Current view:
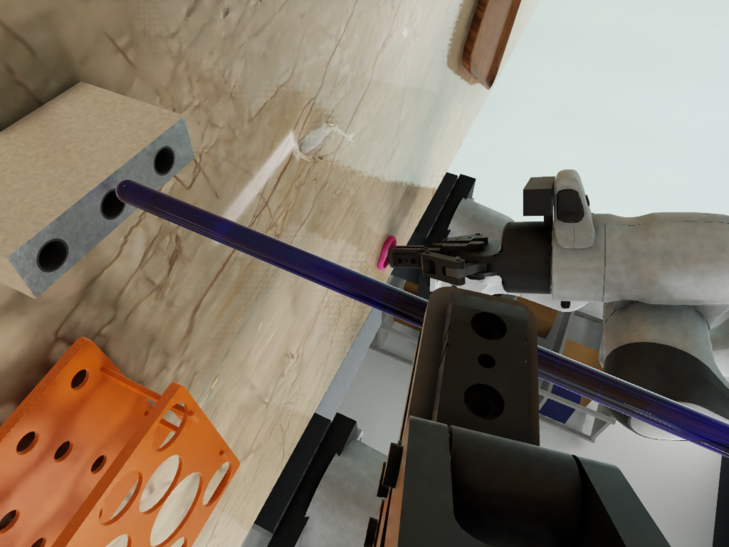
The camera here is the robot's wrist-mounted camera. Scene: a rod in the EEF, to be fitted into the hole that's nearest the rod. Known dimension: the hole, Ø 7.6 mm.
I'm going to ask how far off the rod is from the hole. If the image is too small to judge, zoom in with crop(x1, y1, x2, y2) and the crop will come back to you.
crop(90, 110, 230, 250)
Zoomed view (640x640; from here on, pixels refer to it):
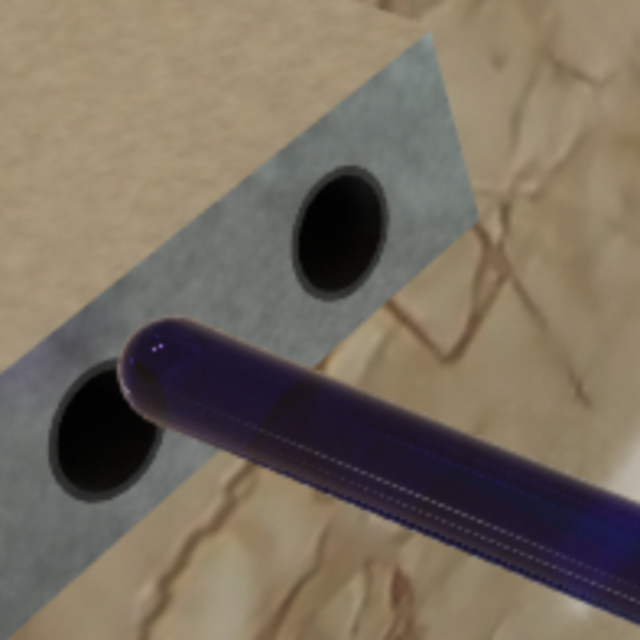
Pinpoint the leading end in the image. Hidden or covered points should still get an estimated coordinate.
(136,355)
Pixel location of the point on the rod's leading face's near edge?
(104,341)
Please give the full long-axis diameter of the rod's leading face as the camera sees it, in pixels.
96
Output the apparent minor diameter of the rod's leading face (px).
69
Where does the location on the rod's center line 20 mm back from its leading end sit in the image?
(419,472)
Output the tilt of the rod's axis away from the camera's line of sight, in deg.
50
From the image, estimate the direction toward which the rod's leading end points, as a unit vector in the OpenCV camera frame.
[-0.90, -0.36, 0.25]
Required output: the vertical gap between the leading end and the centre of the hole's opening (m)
0.0023
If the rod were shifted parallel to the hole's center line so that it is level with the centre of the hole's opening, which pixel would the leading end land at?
(106,343)
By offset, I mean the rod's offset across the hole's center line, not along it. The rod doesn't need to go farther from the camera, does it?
Yes, it does.
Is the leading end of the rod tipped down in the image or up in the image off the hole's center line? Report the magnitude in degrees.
1° up
